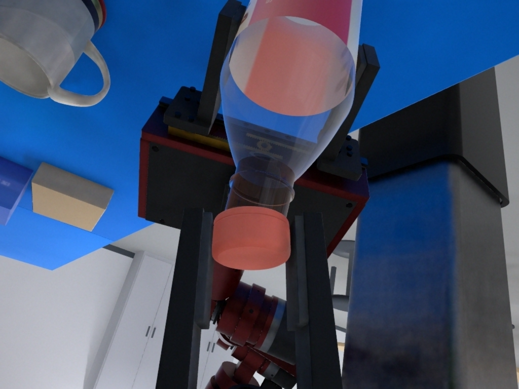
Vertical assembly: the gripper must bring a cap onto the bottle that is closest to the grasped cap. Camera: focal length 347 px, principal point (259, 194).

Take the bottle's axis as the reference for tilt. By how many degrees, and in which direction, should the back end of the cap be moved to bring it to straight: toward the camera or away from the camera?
5.9°, away from the camera
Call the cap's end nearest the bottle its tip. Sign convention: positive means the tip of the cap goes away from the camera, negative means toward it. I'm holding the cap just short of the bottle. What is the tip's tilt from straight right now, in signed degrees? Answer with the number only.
5.9
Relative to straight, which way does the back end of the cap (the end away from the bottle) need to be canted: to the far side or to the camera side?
Far side
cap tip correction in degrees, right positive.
11.0
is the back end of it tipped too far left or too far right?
right
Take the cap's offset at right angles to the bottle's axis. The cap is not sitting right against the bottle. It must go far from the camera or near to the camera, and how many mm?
Far from the camera, by 5 mm.
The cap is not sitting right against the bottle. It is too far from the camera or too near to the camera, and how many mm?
Too near to the camera, by 5 mm.
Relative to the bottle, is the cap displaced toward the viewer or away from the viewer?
Toward the viewer
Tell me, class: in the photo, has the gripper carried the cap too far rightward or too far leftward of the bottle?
It has carried it too far leftward.
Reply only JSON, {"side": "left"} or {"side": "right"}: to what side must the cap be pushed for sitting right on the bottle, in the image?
{"side": "right"}
